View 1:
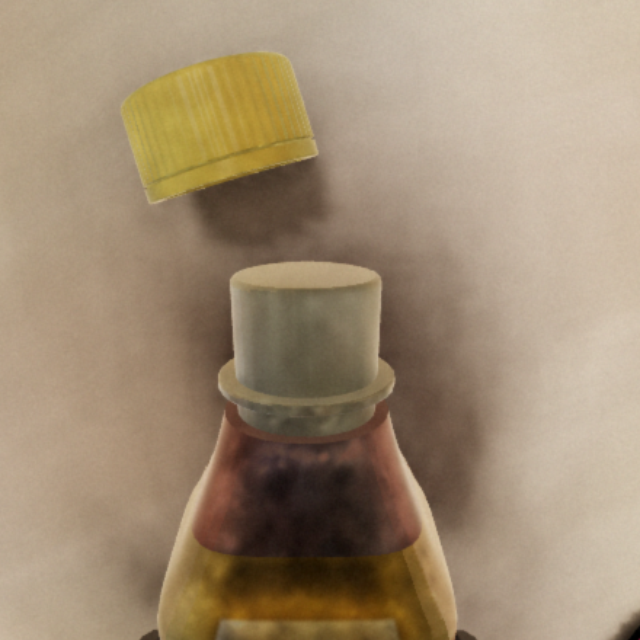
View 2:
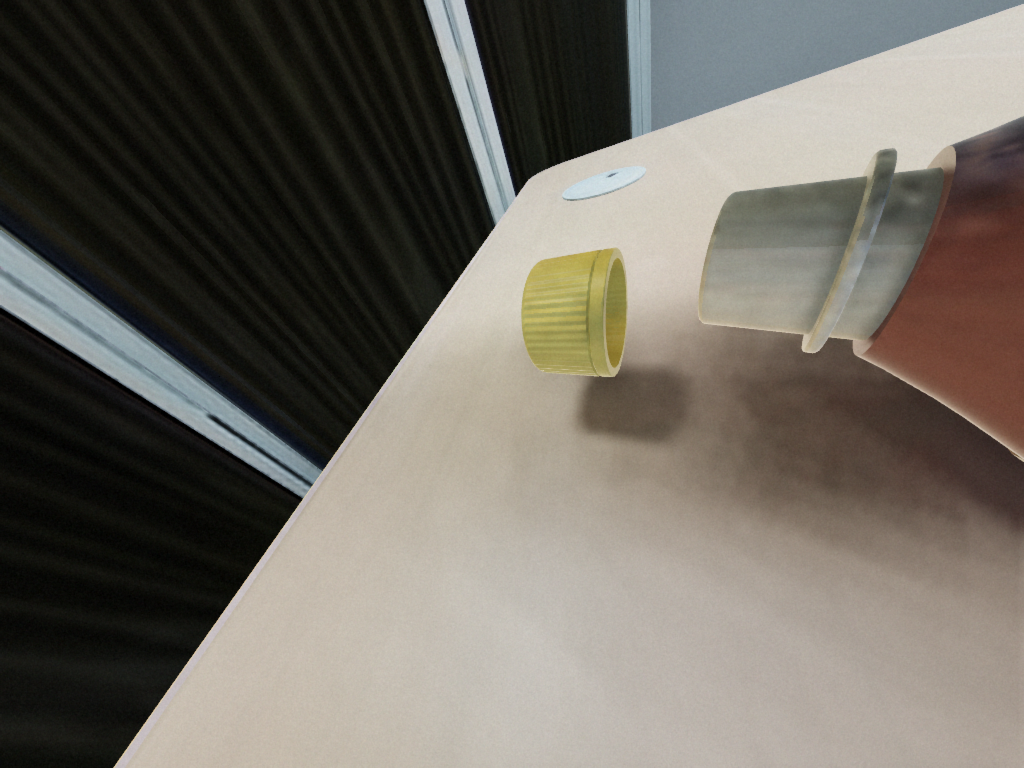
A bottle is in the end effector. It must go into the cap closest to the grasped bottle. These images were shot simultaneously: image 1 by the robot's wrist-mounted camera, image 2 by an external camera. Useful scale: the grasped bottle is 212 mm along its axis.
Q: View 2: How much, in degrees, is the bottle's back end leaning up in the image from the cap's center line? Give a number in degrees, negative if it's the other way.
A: -8
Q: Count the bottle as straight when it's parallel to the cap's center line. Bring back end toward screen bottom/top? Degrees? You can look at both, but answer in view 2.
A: Toward screen top, 8°
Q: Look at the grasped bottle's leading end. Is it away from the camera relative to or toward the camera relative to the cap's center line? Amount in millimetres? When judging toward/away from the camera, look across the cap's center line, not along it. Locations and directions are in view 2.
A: 4 mm away
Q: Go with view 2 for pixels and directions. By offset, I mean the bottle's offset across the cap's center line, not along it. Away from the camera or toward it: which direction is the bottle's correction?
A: Toward the camera.
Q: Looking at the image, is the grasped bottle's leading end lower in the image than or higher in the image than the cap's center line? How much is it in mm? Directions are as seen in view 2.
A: 10 mm higher
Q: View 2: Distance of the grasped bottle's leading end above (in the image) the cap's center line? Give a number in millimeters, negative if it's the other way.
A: 10
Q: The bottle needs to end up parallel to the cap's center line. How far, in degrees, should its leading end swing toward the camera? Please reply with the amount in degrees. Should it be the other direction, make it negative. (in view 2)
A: 12
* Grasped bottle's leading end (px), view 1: (305, 273)
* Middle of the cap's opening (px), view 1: (233, 177)
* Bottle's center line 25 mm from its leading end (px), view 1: (306, 405)
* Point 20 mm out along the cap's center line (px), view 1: (264, 280)
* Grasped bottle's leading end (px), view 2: (715, 262)
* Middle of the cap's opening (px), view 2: (617, 314)
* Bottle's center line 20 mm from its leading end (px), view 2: (850, 262)
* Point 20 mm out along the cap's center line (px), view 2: (715, 310)
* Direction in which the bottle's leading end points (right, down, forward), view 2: [-0.75, -0.25, 0.61]
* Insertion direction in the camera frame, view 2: [-0.87, -0.06, 0.49]
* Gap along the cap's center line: 19 mm
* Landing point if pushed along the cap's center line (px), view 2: (620, 273)
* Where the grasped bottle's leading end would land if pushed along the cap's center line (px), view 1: (275, 164)
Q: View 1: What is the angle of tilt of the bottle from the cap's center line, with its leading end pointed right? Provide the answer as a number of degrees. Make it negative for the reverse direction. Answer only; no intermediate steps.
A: 14
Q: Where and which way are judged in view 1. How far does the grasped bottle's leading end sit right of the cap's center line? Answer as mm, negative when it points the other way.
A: 7
